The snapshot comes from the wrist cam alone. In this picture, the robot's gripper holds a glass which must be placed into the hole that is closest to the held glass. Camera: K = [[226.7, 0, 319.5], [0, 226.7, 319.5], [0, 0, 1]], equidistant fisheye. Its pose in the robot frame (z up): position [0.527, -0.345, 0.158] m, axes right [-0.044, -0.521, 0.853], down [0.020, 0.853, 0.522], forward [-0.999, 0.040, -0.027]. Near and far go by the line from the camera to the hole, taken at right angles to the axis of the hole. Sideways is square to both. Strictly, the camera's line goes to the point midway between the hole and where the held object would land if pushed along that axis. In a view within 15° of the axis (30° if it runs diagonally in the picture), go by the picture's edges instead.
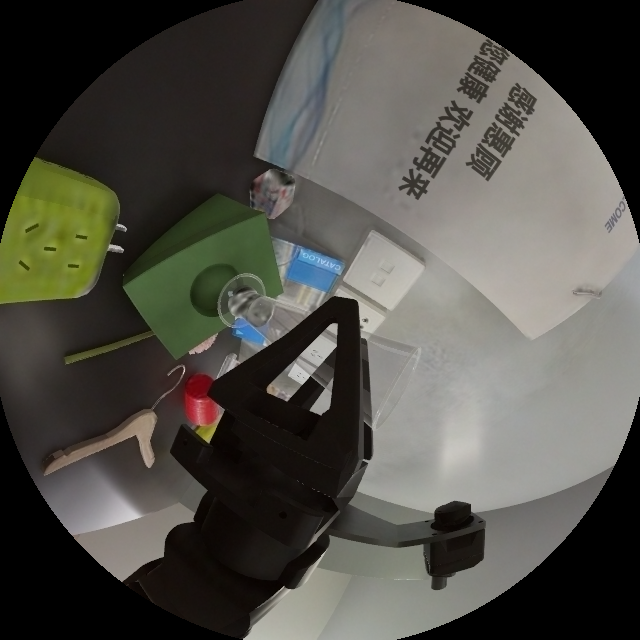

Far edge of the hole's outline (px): [233, 308]
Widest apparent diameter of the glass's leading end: 57 px
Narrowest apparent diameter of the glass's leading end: 45 px
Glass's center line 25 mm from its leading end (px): [259, 311]
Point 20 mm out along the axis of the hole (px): [225, 301]
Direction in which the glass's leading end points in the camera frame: [-0.75, -0.36, 0.55]
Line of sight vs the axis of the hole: 31 degrees
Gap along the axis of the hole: 17.9 mm
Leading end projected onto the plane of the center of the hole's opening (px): [234, 292]
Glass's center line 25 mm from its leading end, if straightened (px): [256, 315]
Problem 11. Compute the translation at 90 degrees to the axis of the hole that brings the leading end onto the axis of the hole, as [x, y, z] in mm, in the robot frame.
[12.6, 5.3, -8.7]
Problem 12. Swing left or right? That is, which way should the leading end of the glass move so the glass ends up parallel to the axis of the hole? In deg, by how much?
9 degrees right
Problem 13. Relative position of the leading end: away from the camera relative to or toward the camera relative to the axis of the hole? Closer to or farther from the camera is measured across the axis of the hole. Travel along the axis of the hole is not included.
Away
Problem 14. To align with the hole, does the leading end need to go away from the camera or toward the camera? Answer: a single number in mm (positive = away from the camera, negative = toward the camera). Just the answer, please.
-12.5
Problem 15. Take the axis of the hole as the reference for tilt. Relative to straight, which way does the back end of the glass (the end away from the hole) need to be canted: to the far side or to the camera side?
Far side
